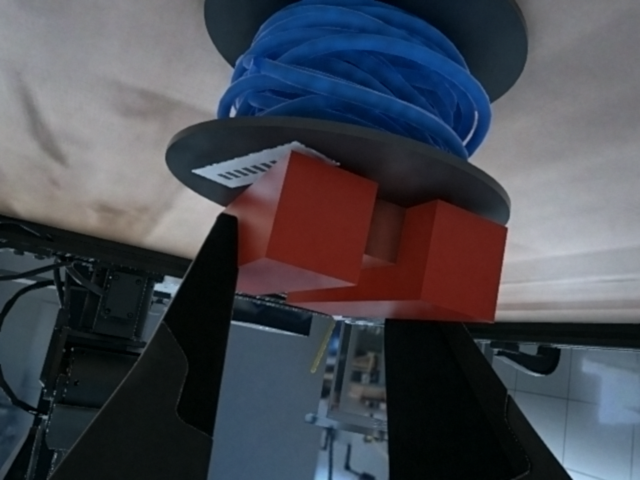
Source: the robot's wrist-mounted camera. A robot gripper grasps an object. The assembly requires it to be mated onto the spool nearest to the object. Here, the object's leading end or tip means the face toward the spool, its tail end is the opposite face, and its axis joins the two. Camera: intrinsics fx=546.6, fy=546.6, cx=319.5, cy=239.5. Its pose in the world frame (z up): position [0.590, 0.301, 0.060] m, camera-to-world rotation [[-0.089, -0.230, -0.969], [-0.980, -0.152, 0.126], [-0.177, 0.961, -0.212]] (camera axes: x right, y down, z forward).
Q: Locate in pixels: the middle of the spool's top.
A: [333, 202]
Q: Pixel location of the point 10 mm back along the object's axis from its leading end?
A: [326, 262]
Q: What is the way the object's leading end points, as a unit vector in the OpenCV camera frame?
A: [0.21, -0.95, 0.21]
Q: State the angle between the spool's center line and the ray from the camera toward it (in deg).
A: 74
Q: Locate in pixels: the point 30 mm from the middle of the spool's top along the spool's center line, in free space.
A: [308, 344]
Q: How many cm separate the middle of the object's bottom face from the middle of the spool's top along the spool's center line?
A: 0.2 cm
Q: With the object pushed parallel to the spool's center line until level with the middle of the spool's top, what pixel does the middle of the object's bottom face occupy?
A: [337, 214]
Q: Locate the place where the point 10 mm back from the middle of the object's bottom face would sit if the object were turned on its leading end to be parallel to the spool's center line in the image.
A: [328, 263]
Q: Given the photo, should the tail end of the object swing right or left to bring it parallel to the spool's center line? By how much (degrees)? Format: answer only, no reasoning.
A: 2 degrees right
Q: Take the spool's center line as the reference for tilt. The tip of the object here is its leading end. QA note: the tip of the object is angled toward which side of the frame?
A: Right
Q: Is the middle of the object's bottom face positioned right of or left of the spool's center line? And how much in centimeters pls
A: 0.1 cm right
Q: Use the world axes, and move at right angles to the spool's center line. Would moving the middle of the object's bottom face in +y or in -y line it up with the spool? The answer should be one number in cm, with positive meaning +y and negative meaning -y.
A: 0.0
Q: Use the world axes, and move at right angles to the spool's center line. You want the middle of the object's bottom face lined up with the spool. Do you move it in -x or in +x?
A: +x
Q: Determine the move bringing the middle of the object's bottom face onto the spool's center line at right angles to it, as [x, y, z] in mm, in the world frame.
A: [9.2, 0.2, 0.0]
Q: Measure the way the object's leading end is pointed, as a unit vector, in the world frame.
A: [0.00, -0.04, -1.00]
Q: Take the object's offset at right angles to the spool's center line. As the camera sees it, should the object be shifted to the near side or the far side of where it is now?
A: the near side
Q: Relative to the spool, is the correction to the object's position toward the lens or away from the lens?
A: Toward the lens
